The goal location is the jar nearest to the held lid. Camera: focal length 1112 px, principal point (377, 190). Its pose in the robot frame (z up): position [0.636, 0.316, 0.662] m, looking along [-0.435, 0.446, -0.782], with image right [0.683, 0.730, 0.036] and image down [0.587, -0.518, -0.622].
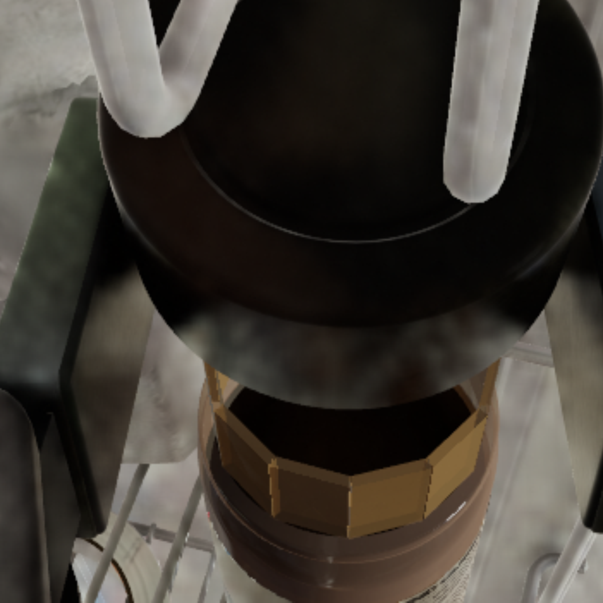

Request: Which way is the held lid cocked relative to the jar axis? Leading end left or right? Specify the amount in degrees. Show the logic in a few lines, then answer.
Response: Leading end at (352, 196)
10 mm back along its center line: (354, 141)
If it were straight, that would be at (354, 129)
The difference has a component of 0.9 px right
At about 10.82 px/mm, that's 0.9 / 10.82 = 0.1 mm
Its upper end leans asin(0.1 / 10) = 1° that way, so its leading end points left
Final answer: Left, 1 degree
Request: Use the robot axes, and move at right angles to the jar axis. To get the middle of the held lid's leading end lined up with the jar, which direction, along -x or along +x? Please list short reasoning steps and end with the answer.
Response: Move right ≈ 0.5 mm, along [0.69, 0.72, 0.00]
Move to the far side ≈ 4.7 mm, along [-0.72, 0.69, 0.00]
x: 0.5 × 0.69 + 4.7 × -0.72 = -3.0 mm
Final answer: -x
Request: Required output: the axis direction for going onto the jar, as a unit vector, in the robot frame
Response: [0.00, 0.00, -1.00]
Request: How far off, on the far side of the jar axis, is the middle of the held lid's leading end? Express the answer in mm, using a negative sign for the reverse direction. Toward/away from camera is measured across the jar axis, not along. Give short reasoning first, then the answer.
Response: Leading end at (352, 196), jar at (351, 344)
Gap along the axis ≈ 36.6 mm
Pushed straight on, it lands at (346, 376)
Its miss has a component of 32.3 px to the near side
Scale that way ≈ 6.92 px/mm
Offset = 32.3 / 6.92 = 4.7 mm
Final answer: -4.7
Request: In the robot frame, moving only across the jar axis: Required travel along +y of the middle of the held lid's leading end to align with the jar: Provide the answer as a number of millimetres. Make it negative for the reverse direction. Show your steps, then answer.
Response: Move right ≈ 0.5 mm, along [0.69, 0.72, 0.00]
Move to the far side ≈ 4.7 mm, along [-0.72, 0.69, 0.00]
y: 0.5 × 0.72 + 4.7 × 0.69 = 3.6 mm
Final answer: +3.6
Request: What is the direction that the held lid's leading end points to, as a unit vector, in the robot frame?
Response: [-0.11, 0.09, -0.99]
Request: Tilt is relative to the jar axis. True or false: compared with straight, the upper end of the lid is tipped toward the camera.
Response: True
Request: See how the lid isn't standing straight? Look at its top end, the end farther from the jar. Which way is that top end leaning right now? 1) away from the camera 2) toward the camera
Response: 2
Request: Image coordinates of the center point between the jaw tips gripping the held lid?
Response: (351, 158)
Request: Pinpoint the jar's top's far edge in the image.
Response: (355, 223)
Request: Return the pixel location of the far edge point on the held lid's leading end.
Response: (358, 21)
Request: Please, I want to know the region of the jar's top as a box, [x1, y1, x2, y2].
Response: [202, 224, 501, 483]
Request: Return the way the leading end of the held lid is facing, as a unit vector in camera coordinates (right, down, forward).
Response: [-0.04, 0.51, 0.86]
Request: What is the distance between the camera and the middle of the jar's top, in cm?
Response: 14.4 cm
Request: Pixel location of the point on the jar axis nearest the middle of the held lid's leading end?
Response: (358, 160)
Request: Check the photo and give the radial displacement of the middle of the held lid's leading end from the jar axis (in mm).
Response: 4.7 mm
